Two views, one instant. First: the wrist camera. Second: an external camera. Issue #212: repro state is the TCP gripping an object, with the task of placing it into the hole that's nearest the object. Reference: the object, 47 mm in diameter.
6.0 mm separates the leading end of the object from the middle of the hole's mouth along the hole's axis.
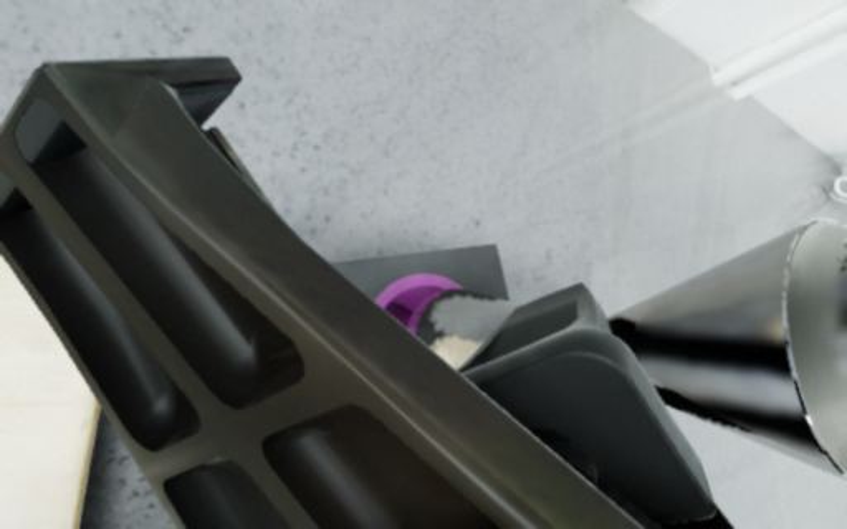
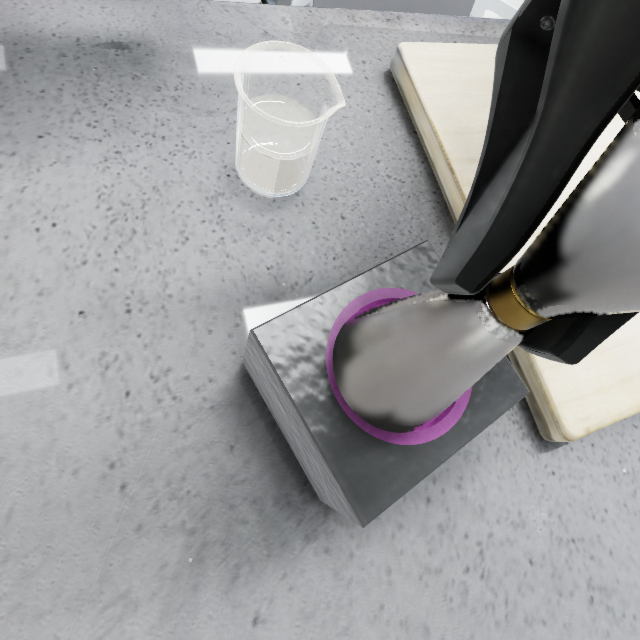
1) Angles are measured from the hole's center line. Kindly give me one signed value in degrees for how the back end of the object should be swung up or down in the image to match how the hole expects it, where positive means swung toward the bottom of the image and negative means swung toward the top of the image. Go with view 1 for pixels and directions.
-3°
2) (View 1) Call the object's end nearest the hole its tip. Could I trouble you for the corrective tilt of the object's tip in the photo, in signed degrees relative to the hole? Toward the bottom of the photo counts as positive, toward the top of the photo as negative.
+3°
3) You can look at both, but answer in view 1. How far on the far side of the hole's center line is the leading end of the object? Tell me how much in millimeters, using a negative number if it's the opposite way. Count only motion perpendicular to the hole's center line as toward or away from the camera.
7.2
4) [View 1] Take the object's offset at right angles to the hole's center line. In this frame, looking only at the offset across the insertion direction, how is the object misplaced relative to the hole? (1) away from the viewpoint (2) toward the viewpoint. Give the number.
1
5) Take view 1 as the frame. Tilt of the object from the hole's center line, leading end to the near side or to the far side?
far side
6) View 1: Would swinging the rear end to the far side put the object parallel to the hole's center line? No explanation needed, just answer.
yes
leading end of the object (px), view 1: [459, 352]
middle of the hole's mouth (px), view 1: [433, 355]
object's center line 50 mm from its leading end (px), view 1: [559, 350]
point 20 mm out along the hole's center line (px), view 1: [467, 351]
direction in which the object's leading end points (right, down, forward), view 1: [-0.48, 0.17, 0.86]
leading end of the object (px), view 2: [393, 365]
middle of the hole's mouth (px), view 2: [402, 361]
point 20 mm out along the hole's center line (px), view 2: [428, 350]
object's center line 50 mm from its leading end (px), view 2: [488, 315]
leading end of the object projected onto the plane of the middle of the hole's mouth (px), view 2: [386, 368]
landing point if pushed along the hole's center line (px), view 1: [449, 353]
